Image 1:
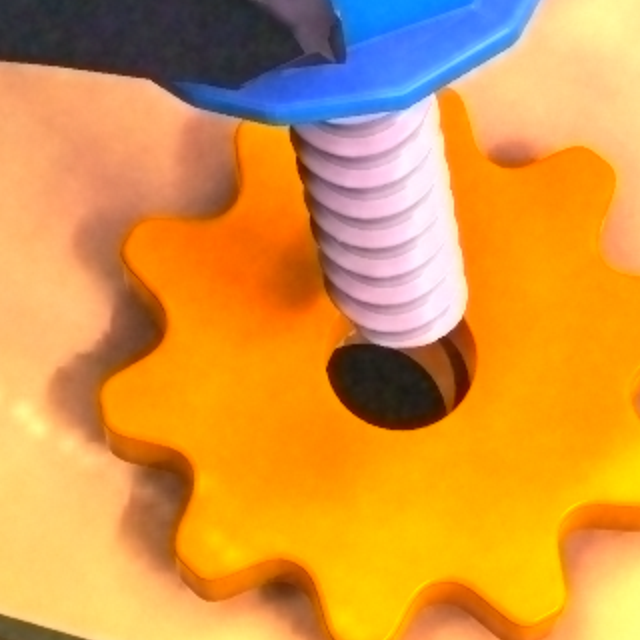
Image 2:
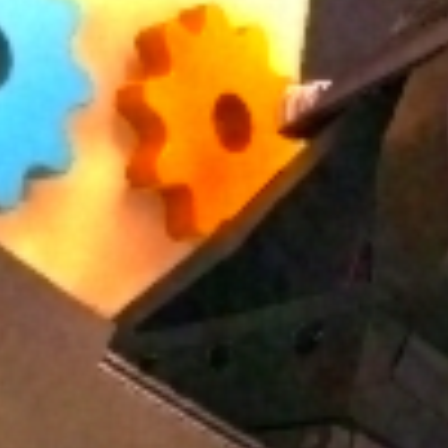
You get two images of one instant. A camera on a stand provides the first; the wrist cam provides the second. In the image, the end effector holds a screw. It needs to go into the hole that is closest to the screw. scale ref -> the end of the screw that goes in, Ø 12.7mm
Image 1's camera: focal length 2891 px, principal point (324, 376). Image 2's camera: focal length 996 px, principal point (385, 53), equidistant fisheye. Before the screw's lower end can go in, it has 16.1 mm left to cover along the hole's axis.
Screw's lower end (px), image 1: (404, 299)
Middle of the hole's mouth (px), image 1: (400, 357)
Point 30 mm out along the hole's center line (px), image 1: (414, 245)
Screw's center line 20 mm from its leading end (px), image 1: (377, 157)
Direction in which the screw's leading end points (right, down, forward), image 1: [0.13, 0.53, 0.84]
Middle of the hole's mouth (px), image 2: (233, 123)
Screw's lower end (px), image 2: (291, 111)
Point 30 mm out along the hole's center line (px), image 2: (346, 98)
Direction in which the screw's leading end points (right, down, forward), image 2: [-0.66, 0.10, 0.74]
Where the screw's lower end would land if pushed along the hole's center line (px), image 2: (233, 124)
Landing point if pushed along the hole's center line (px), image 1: (397, 356)
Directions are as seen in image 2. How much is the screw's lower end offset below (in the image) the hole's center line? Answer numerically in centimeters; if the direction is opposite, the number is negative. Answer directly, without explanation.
0.0
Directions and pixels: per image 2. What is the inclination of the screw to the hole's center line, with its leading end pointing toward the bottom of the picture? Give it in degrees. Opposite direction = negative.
-4.0
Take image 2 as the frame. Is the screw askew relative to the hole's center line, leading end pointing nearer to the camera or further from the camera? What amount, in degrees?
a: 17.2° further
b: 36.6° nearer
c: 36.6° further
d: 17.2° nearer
a
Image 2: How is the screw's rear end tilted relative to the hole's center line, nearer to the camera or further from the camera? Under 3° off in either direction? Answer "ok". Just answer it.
Nearer
